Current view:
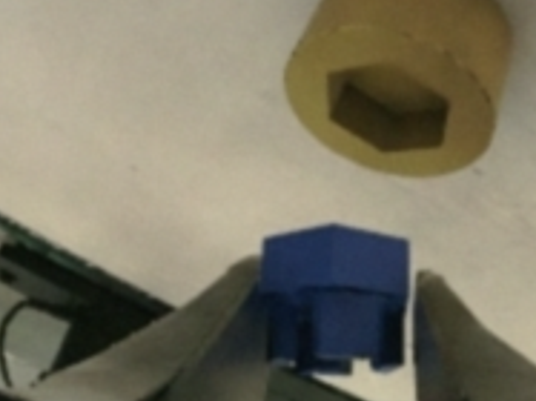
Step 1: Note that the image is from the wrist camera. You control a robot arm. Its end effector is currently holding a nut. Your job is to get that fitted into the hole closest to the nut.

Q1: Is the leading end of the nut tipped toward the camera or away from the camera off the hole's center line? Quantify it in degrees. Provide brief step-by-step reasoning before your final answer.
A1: If it were straight, the nut would be seen about 63° from end-on
It's seen about 71° from end-on
Its back end leans 71 - 63 = 8° away from the camera, so its leading end points toward the camera
=> toward, 8°
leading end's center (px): (337, 251)
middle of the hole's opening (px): (386, 110)
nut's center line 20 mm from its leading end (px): (334, 346)
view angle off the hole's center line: 50°
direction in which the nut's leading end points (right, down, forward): [0.01, -0.95, 0.31]
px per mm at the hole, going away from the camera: 2.6
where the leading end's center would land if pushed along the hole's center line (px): (391, 105)
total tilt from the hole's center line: 18°
